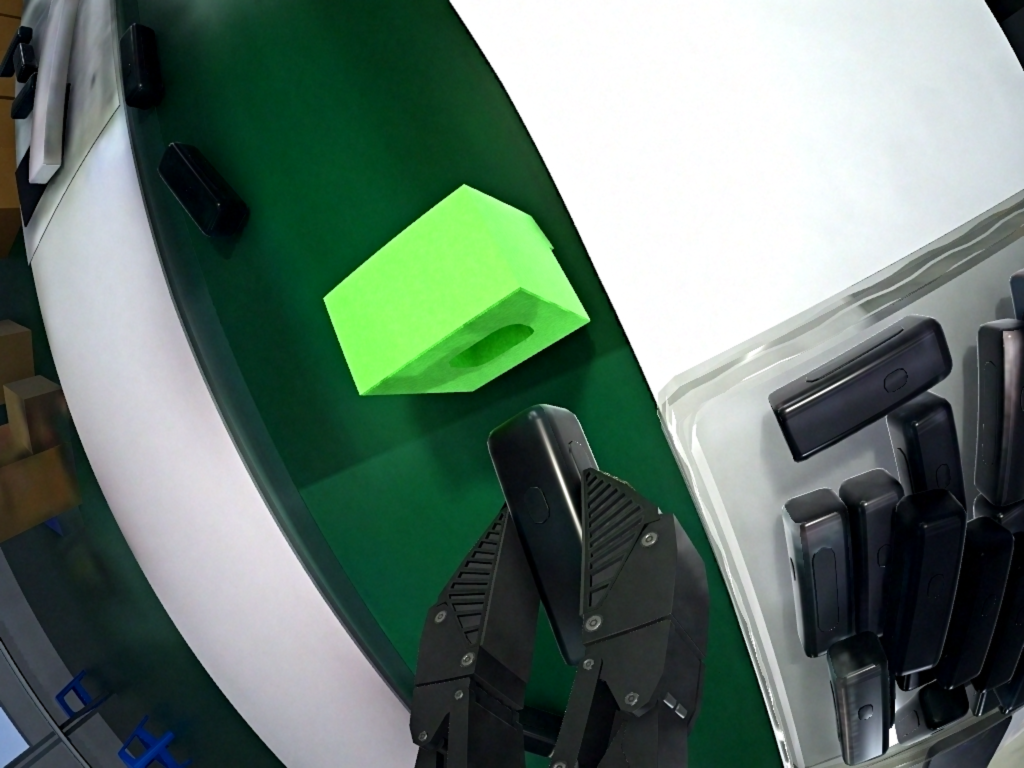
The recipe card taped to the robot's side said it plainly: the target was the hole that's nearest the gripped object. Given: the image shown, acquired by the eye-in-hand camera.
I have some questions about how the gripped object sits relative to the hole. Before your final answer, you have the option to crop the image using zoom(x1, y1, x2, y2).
zoom(350, 260, 720, 630)
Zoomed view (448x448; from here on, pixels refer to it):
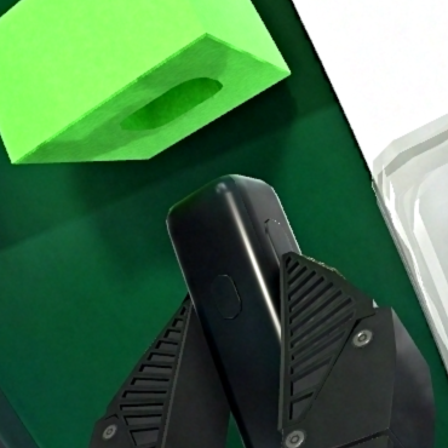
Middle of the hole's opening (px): [172, 105]
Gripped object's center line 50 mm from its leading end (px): [269, 334]
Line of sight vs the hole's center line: 75 deg
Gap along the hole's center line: 34.2 mm
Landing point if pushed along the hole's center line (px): [172, 105]
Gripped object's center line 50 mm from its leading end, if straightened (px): [282, 327]
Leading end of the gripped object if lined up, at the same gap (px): [216, 194]
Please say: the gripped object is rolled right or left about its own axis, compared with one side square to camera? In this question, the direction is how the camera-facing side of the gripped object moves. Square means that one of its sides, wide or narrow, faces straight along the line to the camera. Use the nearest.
Left
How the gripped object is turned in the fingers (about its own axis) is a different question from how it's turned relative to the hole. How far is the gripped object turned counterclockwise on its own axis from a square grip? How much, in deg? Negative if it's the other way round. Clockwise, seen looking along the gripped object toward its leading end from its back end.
+8
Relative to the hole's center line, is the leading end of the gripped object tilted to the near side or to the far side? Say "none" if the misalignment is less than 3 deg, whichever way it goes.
Far side
